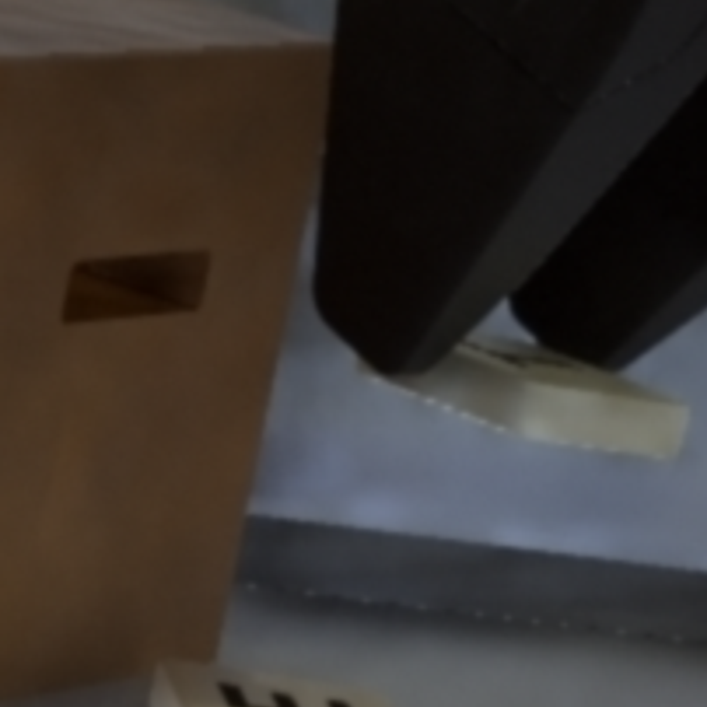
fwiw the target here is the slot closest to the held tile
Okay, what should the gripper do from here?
Swing the held tile's rear end 2° up in the image and 12° away from the camera, pivoting on its leading end. Roll it 6° counterclockwise, as seen from its rear end. Shift the held tile 2.4 mm down in the image and 5.2 mm towards the camera. Then guide it straight in.
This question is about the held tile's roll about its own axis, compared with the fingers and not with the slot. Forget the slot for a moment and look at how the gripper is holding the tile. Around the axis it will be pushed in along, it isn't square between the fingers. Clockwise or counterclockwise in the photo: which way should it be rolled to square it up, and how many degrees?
counterclockwise, 7 degrees
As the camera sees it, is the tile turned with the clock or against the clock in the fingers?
with
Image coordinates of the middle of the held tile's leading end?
(434, 353)
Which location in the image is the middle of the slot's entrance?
(137, 286)
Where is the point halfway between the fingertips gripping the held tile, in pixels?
(454, 354)
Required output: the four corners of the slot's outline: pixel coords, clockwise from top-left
(72, 261), (213, 248), (200, 310), (59, 324)
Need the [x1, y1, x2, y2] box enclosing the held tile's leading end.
[343, 312, 522, 392]
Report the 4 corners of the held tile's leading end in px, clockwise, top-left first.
(359, 312), (522, 338), (506, 392), (343, 368)
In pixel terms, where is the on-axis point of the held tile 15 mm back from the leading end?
(571, 407)
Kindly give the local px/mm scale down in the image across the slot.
12.4
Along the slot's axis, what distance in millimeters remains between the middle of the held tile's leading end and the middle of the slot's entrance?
24.8 mm
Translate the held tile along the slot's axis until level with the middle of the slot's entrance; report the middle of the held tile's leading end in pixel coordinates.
(179, 268)
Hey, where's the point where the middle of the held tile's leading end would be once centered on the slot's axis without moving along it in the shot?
(392, 372)
